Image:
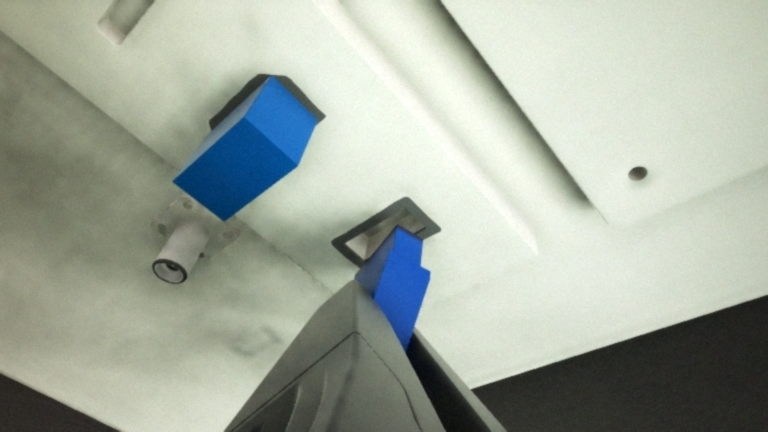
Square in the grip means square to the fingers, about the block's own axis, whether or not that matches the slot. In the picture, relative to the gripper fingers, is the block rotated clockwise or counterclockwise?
It's rotated counterclockwise.
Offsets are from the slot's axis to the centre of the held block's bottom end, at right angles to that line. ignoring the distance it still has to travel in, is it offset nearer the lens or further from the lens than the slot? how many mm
nearer the lens, 0.7 mm
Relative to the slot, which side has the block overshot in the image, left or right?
Right
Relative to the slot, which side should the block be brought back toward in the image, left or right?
Left
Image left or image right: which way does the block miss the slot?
Image right
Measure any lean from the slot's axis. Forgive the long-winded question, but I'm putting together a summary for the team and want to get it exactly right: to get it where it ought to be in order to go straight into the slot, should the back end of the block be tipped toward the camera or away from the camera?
Away
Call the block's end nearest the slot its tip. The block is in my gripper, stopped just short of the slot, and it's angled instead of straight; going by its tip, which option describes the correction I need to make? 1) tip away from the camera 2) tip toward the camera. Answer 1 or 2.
2
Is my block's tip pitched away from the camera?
Yes.
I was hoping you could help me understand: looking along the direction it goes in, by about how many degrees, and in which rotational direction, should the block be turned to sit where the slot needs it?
18° clockwise
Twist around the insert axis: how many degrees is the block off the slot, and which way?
18°, counterclockwise
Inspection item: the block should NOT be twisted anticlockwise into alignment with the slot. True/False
True
